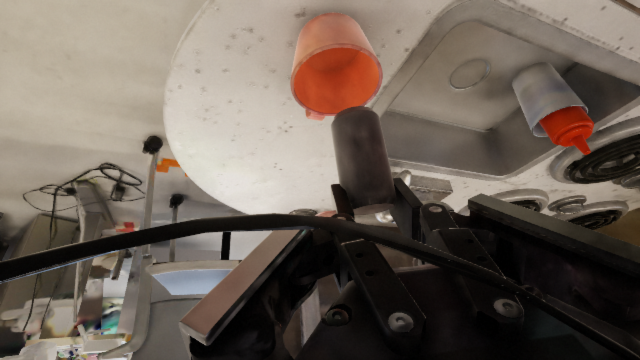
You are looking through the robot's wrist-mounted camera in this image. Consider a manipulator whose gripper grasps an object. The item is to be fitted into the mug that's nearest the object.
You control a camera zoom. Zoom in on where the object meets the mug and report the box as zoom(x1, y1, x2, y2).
zoom(250, 20, 480, 250)
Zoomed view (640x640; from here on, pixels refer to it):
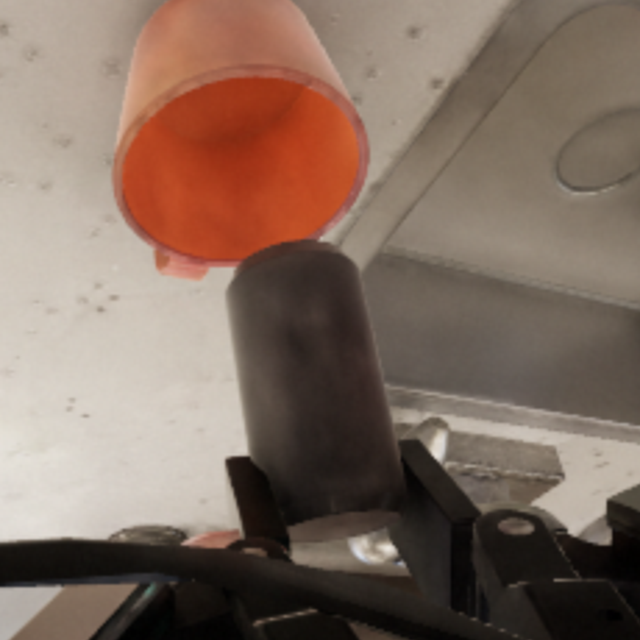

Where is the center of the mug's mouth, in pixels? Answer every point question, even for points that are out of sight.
(241, 181)

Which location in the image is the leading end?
(288, 271)

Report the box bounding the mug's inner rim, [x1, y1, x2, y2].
[122, 77, 359, 262]

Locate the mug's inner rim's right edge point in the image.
(360, 157)

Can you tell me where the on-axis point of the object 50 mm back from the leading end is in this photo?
(332, 504)

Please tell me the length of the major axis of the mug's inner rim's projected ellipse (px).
240 px

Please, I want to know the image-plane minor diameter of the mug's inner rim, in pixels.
181 px

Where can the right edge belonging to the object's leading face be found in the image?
(348, 259)

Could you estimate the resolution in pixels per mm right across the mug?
4.5

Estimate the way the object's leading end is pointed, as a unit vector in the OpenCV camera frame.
[-0.13, -0.94, 0.32]

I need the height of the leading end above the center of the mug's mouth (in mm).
27.3 mm

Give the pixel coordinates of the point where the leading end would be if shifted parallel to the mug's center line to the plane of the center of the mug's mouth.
(271, 177)

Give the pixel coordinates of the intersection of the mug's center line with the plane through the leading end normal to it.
(255, 275)

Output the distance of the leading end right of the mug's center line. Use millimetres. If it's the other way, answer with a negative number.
6.8

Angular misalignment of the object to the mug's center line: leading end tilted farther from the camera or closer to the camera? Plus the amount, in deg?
closer, 12°
